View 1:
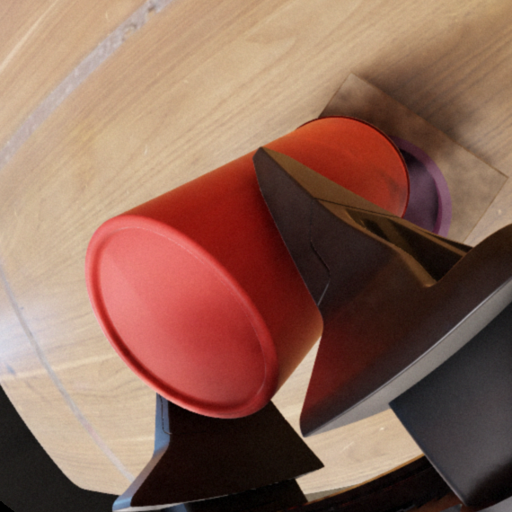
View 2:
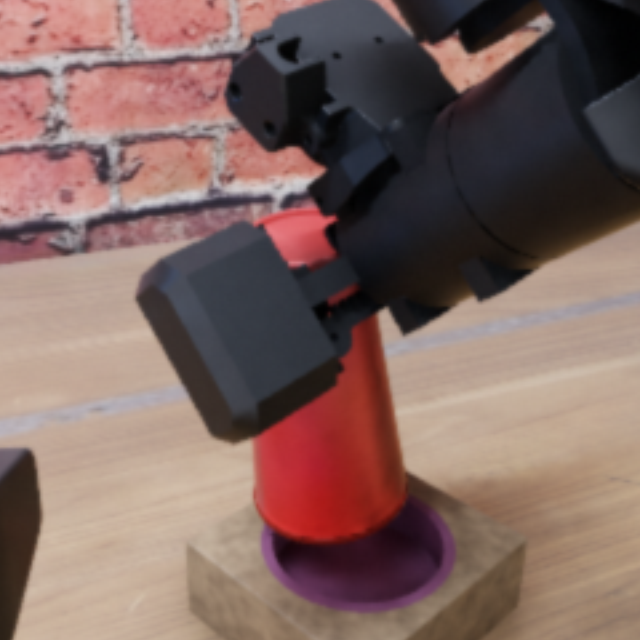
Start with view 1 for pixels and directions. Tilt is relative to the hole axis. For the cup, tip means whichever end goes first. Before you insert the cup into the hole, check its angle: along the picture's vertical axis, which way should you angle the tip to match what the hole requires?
Down
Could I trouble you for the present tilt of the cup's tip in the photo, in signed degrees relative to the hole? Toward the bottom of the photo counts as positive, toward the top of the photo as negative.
-6°
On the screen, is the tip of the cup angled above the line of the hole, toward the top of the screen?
Yes
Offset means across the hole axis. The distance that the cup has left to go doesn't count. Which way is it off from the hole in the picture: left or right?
Left
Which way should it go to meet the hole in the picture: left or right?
Right
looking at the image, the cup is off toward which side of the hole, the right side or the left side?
the left side
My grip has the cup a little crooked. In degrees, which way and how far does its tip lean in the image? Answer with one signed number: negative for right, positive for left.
-6°
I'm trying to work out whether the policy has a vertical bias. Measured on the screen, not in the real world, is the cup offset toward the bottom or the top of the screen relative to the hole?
Top
